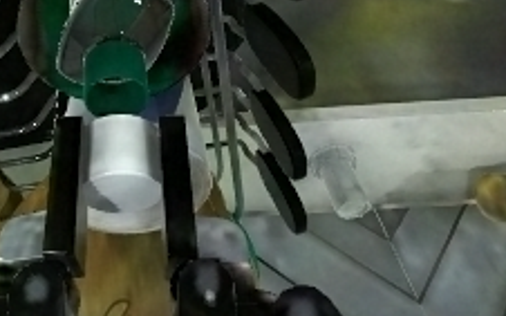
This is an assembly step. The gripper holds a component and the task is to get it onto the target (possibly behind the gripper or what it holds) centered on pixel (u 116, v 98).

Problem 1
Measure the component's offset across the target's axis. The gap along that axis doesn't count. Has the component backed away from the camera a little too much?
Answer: Yes
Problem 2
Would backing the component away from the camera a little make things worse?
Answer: Yes
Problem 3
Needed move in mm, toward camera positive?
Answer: 3 mm
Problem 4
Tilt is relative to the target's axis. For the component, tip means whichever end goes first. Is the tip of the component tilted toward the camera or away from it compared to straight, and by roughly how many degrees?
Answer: Toward the camera, 6°
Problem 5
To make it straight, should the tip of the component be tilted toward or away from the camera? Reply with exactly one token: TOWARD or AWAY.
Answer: AWAY
